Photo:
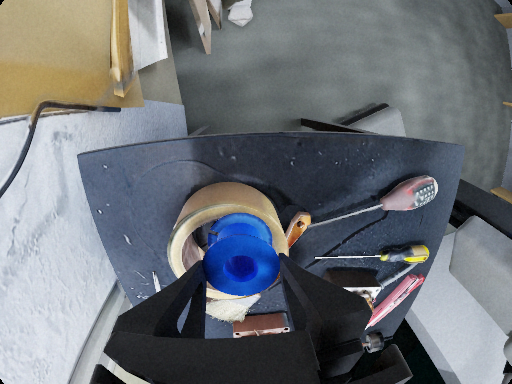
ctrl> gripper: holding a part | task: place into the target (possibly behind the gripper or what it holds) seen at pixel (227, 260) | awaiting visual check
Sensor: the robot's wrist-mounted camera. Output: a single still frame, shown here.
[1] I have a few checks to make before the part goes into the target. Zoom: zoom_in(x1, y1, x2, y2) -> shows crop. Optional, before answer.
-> zoom_in(110, 90, 310, 290)
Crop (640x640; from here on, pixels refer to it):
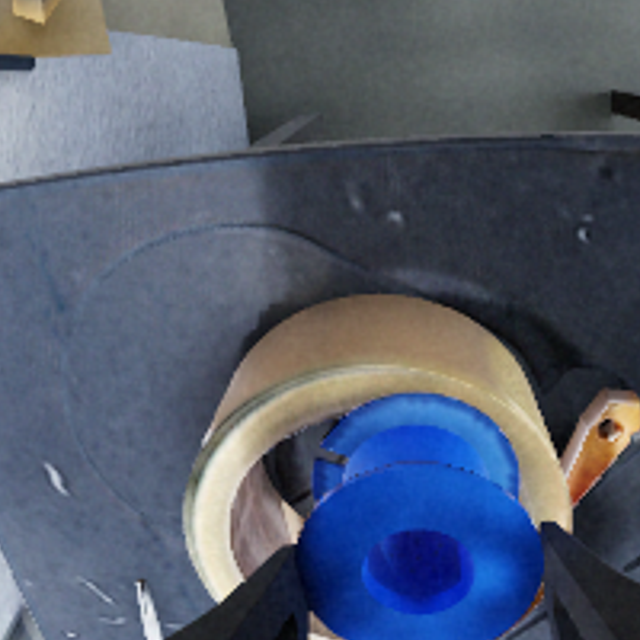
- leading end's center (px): (415, 485)
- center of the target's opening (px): (375, 546)
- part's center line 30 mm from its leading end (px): (417, 562)
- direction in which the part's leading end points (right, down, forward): [-0.08, -0.33, 0.94]
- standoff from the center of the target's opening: 3.6 mm
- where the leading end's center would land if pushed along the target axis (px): (415, 476)
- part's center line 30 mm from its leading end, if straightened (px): (420, 567)

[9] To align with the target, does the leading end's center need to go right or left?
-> left

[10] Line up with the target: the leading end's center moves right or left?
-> left

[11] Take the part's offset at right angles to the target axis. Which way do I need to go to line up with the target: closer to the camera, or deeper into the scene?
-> Deeper into the scene.

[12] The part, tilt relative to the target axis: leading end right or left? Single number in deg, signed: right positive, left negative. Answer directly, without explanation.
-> 1

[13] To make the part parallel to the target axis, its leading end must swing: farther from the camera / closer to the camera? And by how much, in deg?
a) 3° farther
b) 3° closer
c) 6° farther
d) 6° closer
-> b

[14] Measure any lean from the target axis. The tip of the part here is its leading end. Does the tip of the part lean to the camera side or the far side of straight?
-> It leans to the far side, by 3°.
